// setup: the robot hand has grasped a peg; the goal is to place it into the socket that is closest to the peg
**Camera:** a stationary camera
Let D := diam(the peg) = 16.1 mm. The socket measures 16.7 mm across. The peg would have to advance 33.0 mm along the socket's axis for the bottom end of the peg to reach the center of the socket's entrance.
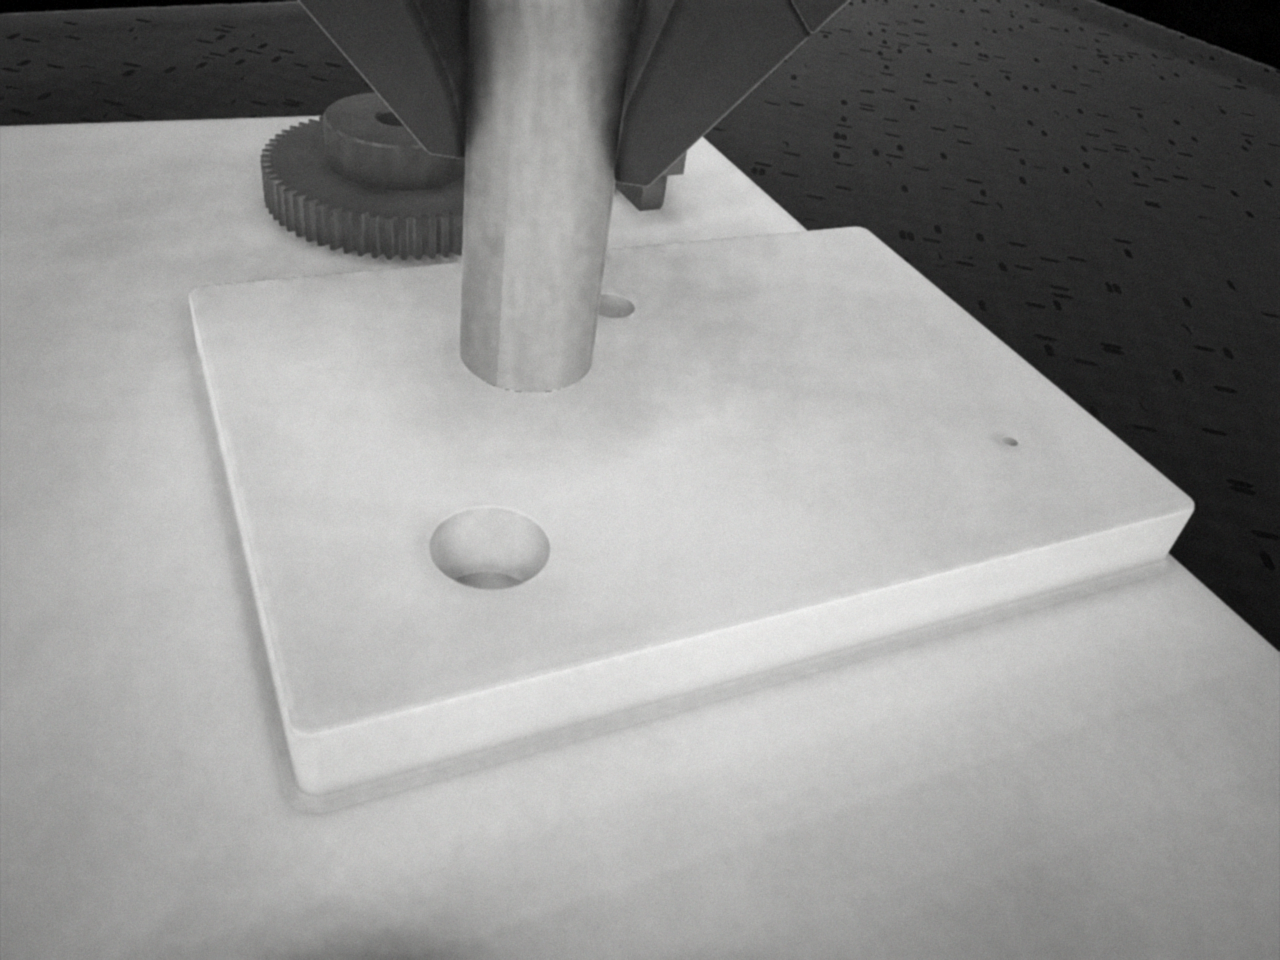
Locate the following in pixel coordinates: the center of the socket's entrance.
(490, 545)
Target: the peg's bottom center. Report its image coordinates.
(526, 356)
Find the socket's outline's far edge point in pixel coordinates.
(493, 506)
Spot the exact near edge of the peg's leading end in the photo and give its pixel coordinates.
(524, 395)
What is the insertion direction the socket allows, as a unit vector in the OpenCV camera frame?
[-0.13, 0.77, 0.63]
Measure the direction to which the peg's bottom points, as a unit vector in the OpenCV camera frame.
[-0.14, 0.76, 0.64]
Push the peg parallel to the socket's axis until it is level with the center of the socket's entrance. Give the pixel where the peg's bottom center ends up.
(512, 552)
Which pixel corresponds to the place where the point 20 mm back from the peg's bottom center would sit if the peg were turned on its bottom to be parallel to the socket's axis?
(537, 203)
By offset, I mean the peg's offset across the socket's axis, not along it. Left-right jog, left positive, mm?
3.2 mm
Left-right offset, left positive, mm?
-3.2 mm
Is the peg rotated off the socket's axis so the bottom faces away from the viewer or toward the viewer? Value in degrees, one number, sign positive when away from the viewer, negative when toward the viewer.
1
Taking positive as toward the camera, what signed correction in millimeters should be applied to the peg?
-1.2 mm
